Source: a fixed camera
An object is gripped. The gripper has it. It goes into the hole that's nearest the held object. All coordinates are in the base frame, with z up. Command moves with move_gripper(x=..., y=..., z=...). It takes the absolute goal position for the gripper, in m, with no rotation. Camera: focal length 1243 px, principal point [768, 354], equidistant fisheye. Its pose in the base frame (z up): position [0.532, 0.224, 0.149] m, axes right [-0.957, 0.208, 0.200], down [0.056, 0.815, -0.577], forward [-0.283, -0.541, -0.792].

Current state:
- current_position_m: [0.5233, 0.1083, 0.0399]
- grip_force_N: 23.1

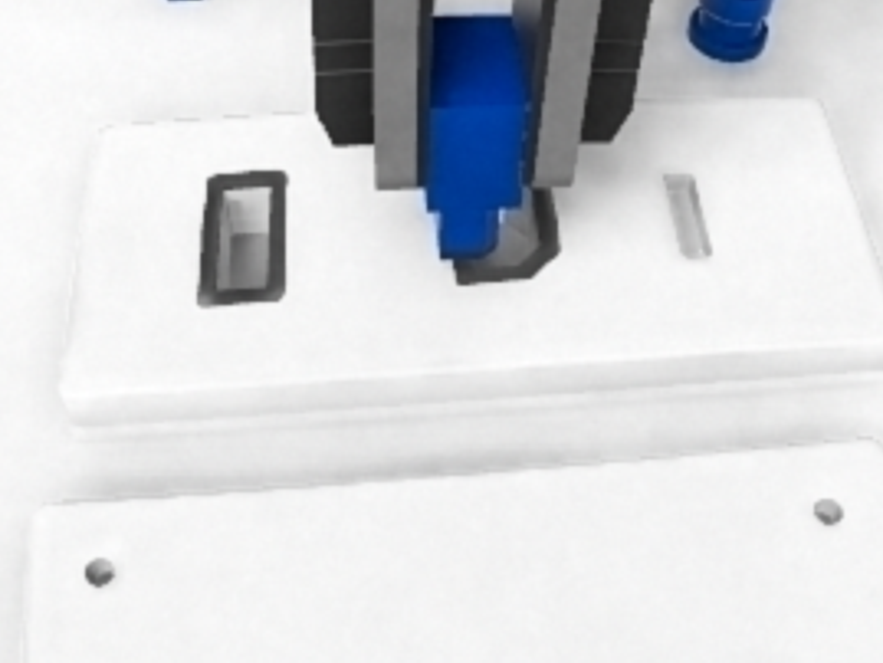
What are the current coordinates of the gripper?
[0.5233, 0.1083, 0.0399]
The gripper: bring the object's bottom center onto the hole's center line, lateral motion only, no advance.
move_gripper(x=0.5175, y=0.1038, z=0.0399)
